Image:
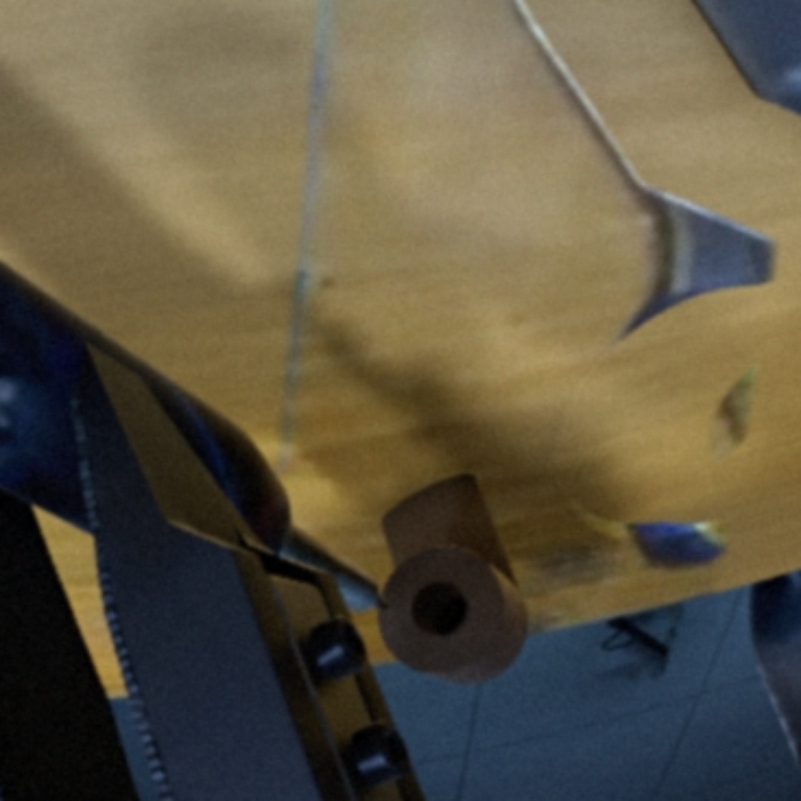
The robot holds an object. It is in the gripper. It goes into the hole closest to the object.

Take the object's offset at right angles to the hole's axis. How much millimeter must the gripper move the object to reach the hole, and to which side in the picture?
8.2 mm to the right
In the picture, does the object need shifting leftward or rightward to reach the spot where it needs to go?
It needs shifting rightward.
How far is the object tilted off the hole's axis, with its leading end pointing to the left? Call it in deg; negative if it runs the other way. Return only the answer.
-9
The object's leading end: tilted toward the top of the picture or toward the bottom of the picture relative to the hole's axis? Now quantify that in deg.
7° down
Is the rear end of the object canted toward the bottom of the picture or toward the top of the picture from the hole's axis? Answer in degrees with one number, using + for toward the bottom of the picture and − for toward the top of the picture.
-7
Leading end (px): (386, 606)
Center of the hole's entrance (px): (438, 608)
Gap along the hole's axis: 2.4 mm
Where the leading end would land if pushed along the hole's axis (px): (390, 609)
